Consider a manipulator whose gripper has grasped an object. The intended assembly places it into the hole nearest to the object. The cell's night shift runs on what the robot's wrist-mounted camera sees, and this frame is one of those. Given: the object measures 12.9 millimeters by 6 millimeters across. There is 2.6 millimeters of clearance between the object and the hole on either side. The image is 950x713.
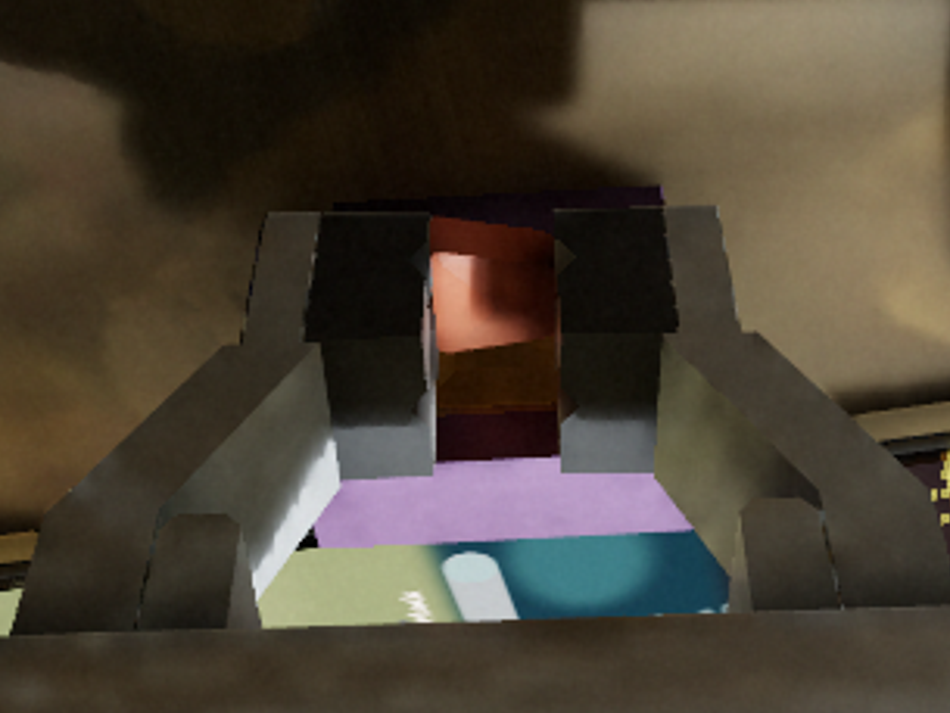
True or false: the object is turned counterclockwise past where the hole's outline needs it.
True

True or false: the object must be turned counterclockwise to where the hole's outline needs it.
False

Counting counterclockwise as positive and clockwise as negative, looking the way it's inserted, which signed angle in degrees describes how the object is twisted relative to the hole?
7°

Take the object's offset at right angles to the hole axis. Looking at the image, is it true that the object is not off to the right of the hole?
Yes

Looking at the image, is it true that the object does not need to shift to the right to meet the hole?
No

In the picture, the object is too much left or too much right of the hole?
Too much left

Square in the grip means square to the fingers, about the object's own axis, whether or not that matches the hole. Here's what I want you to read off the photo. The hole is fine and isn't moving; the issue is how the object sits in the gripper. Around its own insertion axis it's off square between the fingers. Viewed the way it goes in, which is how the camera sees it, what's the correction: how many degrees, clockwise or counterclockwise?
6 degrees clockwise

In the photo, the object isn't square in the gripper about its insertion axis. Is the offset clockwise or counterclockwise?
Counterclockwise

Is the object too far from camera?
Yes
